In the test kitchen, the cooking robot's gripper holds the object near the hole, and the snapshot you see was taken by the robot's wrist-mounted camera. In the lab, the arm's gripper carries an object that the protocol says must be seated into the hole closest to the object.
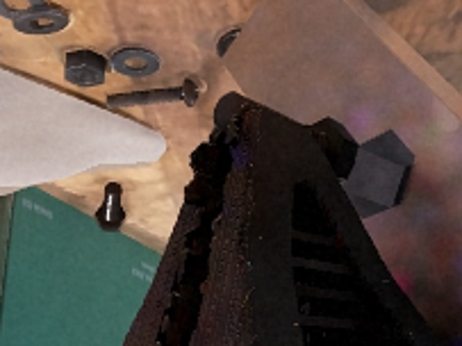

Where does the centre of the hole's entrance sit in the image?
(377, 174)
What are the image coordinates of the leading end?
(333, 159)
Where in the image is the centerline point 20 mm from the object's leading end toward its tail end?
(264, 127)
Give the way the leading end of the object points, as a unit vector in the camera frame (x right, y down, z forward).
[0.71, 0.31, 0.63]
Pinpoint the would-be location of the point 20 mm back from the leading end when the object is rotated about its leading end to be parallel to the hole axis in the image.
(262, 131)
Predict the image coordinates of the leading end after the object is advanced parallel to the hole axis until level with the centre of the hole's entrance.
(369, 173)
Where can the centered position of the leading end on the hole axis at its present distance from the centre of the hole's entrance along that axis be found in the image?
(340, 159)
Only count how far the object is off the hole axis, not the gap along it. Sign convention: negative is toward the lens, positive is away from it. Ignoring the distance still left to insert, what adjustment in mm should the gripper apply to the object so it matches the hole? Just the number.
-2.0
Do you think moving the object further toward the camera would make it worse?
No
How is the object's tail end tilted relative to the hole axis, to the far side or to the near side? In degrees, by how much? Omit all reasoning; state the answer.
Near side, 0.1°
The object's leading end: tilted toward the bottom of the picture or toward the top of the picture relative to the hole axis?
Down
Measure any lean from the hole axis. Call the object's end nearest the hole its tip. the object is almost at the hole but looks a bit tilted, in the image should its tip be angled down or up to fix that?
its tip should be angled up.
